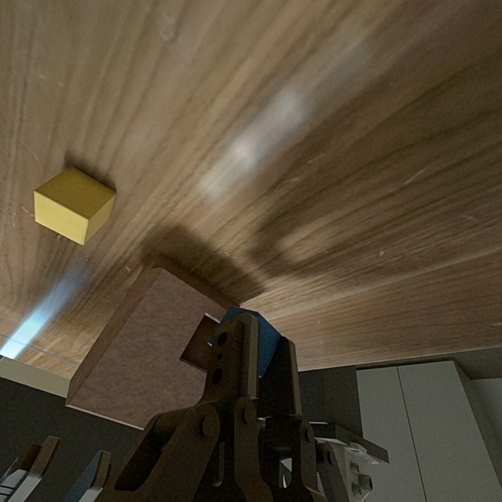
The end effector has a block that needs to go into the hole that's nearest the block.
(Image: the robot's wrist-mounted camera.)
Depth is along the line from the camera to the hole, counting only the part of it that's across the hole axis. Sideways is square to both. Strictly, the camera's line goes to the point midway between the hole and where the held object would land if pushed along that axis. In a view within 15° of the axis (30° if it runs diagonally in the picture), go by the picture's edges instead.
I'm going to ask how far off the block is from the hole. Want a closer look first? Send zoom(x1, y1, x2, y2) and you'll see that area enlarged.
zoom(140, 250, 310, 420)
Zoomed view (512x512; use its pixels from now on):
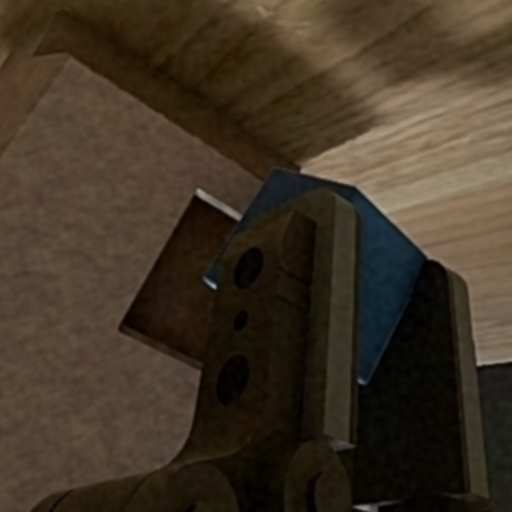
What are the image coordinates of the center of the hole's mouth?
(216, 288)
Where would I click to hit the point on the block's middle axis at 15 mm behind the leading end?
(325, 271)
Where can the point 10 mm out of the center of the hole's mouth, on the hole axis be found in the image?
(238, 300)
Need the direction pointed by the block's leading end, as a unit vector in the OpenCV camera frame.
[-0.64, 0.03, 0.77]
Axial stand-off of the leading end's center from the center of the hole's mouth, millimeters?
7.4 mm
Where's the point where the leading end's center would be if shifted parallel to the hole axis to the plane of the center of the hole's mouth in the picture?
(261, 246)
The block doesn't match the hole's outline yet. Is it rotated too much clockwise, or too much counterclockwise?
It's rotated too much clockwise.
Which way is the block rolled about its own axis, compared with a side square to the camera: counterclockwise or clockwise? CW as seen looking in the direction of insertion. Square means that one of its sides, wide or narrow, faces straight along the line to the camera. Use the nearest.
clockwise
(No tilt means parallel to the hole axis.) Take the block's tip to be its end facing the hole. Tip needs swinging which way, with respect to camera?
Away from the camera.
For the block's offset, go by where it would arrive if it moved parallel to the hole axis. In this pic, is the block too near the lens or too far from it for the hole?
Too far
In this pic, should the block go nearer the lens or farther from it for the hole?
Nearer
